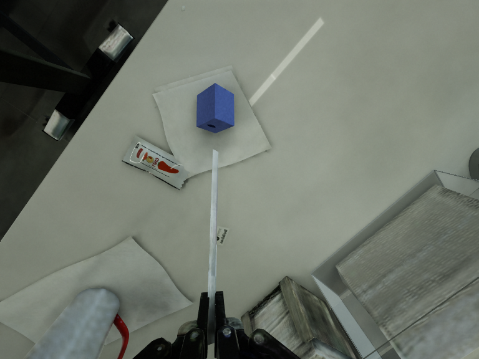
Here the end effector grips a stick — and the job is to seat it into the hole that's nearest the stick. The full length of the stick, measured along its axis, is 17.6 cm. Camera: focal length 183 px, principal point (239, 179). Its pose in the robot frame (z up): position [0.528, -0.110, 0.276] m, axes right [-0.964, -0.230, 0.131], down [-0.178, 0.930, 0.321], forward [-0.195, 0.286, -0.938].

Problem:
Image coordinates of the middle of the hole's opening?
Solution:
(211, 126)
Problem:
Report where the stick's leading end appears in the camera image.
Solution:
(215, 150)
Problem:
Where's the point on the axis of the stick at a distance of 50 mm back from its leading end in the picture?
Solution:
(214, 188)
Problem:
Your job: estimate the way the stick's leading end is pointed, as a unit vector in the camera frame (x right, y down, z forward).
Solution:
[-0.04, -0.88, 0.47]
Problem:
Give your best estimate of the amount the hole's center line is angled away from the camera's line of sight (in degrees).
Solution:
67.2°
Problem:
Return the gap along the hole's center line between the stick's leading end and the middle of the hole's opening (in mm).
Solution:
30.4 mm
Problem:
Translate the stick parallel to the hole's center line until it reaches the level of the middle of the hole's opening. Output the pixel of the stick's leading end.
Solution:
(215, 126)
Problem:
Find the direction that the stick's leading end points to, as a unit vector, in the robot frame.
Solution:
[0.10, -0.68, -0.73]
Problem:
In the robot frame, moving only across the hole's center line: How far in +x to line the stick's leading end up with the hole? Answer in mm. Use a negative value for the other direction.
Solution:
5.0
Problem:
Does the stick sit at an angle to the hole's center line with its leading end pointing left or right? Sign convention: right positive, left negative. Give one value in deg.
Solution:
1.3
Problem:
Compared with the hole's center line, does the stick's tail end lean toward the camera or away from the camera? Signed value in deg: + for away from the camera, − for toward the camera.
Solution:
-21.3
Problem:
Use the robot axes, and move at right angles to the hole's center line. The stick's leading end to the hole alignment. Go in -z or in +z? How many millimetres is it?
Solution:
Unclear from this view: probably between 6.0 mm -z and 8.0 mm +z. A closer look or another angle would help.
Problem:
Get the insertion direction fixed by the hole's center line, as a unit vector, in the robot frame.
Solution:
[0.17, -0.89, -0.43]
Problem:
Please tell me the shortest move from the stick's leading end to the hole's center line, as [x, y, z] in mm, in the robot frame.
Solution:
[5.0, 1.1, -0.4]
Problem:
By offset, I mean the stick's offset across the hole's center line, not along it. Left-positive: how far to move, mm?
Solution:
5.1 mm
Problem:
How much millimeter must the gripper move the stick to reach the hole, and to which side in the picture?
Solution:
5.1 mm to the left
